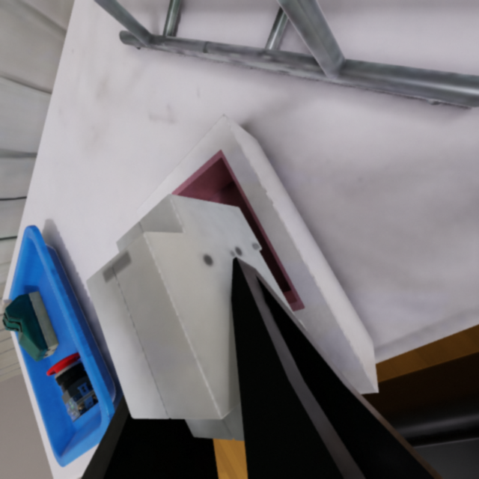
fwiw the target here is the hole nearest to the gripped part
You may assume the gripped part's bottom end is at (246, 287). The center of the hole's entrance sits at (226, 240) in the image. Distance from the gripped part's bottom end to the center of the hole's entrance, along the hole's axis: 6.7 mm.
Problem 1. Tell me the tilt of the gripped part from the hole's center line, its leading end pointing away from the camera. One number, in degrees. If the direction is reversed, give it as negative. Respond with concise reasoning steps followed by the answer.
If it were straight, the gripped part would be seen about 34° from end-on
It's seen about 34° from end-on
Its tail end leans 34 - 34 = 0°
Answer: 0
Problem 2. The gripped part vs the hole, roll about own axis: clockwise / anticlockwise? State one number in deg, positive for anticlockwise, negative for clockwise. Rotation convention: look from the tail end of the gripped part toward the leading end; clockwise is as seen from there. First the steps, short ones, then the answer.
Across its leading end, its midline runs from (212, 221) to (285, 362)
Matched to the hole, that would run from (213, 221) to (283, 362)
So it's rolled about 1° anticlockwise
Answer: +1
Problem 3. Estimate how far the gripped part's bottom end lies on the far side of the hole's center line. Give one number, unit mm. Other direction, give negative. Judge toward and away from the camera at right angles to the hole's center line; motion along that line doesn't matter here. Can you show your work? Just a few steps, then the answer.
Leading end at (246, 287), hole at (226, 240)
Gap along the axis ≈ 6.7 mm
Pushed straight in, it lands at (253, 283)
Its miss has a component of 11.1 px nearer to the camera
Scale that way ≈ 1.71 px/mm
Offset = 11.1 / 1.71 = 6.5 mm
Answer: -6.5
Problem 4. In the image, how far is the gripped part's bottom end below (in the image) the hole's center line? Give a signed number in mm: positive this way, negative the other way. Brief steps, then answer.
Leading end at (246, 287), hole at (226, 240)
Gap along the axis ≈ 6.7 mm
Pushed straight in, it lands at (253, 283)
Its miss has a component of 49.1 px toward the bottom of the picture
Scale that way ≈ 2.04 px/mm
Offset = 49.1 / 2.04 = 24.1 mm
Answer: +24.1
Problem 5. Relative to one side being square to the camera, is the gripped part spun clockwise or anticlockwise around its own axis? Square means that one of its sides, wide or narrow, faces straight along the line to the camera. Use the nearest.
Clockwise
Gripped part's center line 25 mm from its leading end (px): (212, 310)
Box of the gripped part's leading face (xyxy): [191, 202, 321, 369]
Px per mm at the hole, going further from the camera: 1.6
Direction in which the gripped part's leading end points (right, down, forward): [0.50, -0.10, 0.86]
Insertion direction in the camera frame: [0.51, -0.08, 0.86]
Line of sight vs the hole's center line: 35°
